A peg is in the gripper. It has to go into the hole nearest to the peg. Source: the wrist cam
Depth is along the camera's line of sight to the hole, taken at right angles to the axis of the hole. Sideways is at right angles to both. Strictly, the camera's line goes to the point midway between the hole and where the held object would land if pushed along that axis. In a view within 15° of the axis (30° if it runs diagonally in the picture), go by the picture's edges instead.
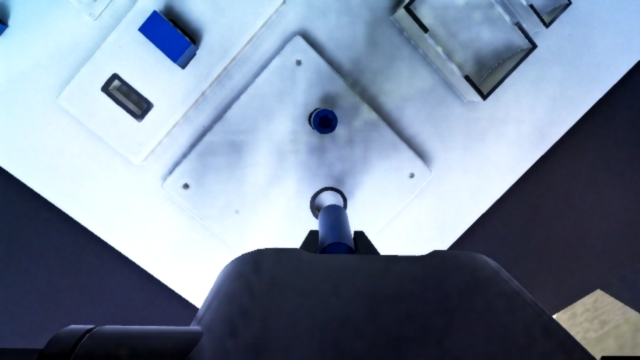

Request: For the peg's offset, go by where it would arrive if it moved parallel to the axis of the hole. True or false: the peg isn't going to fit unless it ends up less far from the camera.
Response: True
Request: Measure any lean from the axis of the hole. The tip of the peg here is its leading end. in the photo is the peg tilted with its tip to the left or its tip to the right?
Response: right
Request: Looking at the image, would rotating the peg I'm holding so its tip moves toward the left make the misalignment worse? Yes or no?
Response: No
